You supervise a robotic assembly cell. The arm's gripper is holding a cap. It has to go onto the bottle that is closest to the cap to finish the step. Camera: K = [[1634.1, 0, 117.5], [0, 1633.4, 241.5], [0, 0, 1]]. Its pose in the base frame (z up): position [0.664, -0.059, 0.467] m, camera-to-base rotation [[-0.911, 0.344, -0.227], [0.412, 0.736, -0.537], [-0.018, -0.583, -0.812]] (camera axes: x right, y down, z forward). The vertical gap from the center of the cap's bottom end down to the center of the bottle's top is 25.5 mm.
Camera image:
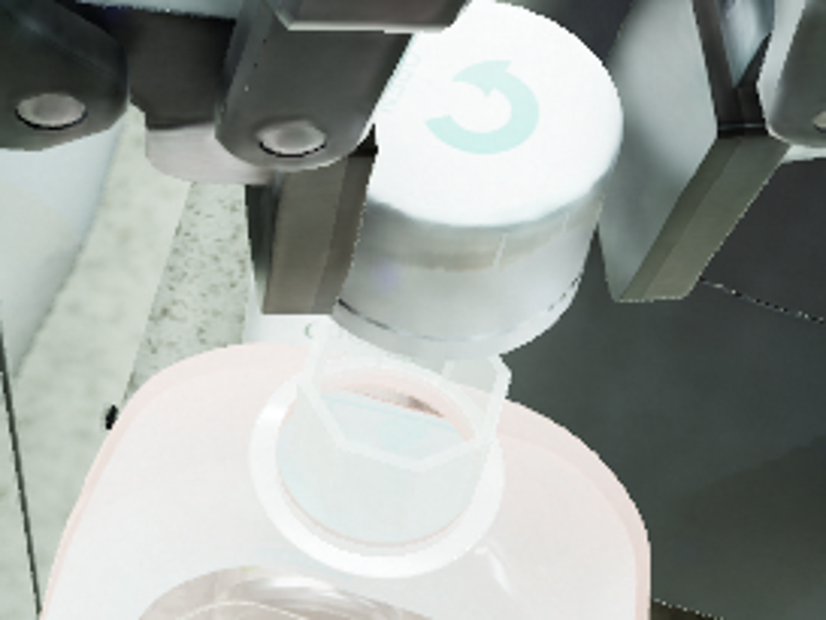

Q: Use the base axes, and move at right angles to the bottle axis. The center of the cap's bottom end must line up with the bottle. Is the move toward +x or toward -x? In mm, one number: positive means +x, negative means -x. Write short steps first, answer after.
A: Move to the right ≈ 0.4 mm, along [-0.75, 0.66, 0.00]
Move further from the camera ≈ -1.6 mm, along [-0.66, -0.75, 0.00]
x: 0.4 × -0.75 + -1.6 × -0.66 = 0.8 mm
=> 0.8
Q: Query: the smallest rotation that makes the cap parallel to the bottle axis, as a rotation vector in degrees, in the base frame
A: [0, -1, 0]
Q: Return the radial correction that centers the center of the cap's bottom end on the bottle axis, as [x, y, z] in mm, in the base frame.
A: [0.7, 1.5, 0.0]
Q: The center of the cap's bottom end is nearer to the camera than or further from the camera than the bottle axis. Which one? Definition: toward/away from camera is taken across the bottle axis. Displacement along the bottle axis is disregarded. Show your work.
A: Leading end at [434, 241], bottle at [405, 378]
Gap along the axis ≈ 25.5 mm
Pushed straight on, it lands at [404, 366]
Its miss has a component of 11.5 px further from the camera
Scale that way ≈ 7.1 px/mm
Offset = 11.5 / 7.1 = 1.6 mm
=> Further
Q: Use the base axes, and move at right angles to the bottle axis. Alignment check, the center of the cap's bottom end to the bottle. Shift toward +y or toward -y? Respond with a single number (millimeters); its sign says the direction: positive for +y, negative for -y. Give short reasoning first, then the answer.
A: Move to the right ≈ 0.4 mm, along [-0.75, 0.66, 0.00]
Move further from the camera ≈ -1.6 mm, along [-0.66, -0.75, 0.00]
y: 0.4 × 0.66 + -1.6 × -0.75 = 1.5 mm
=> 1.5
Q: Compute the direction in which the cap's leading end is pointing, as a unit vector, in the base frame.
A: [-0.02, 0.00, -1.00]
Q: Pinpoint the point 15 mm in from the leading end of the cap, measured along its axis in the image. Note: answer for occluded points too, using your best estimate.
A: [452, 154]
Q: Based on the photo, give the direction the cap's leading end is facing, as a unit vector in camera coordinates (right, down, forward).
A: [0.04, 0.58, 0.82]
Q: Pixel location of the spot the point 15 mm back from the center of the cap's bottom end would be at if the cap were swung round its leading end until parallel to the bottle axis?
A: [455, 153]
